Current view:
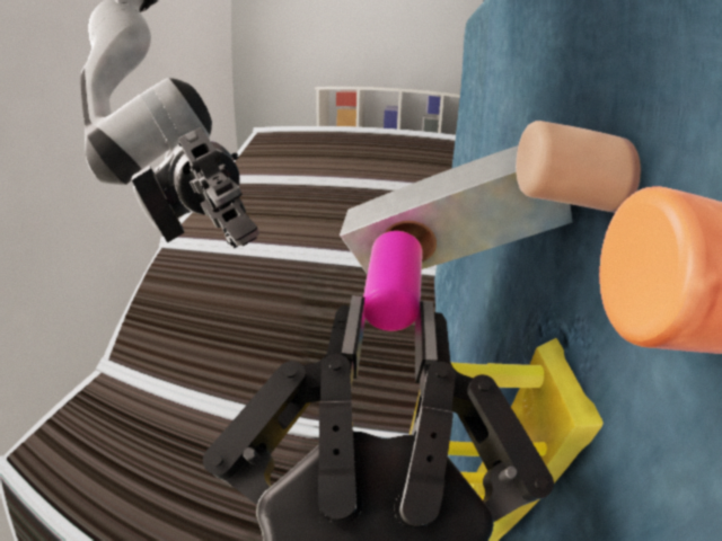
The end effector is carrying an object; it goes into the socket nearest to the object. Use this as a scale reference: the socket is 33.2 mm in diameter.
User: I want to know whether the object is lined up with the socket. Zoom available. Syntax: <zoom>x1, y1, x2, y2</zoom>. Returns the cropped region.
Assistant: <zoom>320, 180, 470, 330</zoom>
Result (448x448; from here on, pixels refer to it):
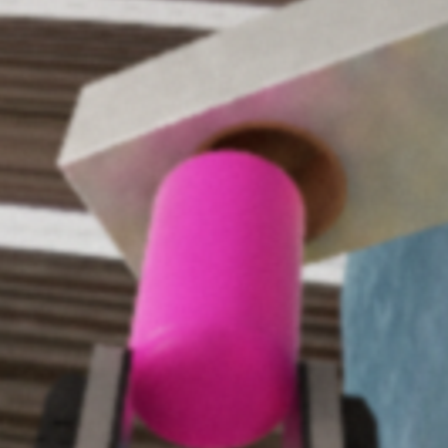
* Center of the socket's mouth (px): x=264, y=190
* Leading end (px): x=229, y=214
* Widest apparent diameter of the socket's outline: 148 px
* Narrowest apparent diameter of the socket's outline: 119 px
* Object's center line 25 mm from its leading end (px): x=223, y=289
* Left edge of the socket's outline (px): x=189, y=184
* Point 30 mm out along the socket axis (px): x=259, y=282
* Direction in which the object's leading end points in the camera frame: [0.13, -0.61, 0.78]
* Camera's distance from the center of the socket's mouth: 21.4 cm
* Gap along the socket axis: 11.5 mm
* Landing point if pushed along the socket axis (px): x=232, y=182

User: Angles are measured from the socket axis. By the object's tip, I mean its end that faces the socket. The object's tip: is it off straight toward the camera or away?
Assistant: Away, by 4°.

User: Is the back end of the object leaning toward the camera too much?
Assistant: Yes

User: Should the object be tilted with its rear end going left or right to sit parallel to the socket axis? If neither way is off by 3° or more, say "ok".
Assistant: ok
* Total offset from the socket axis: 7.4 mm
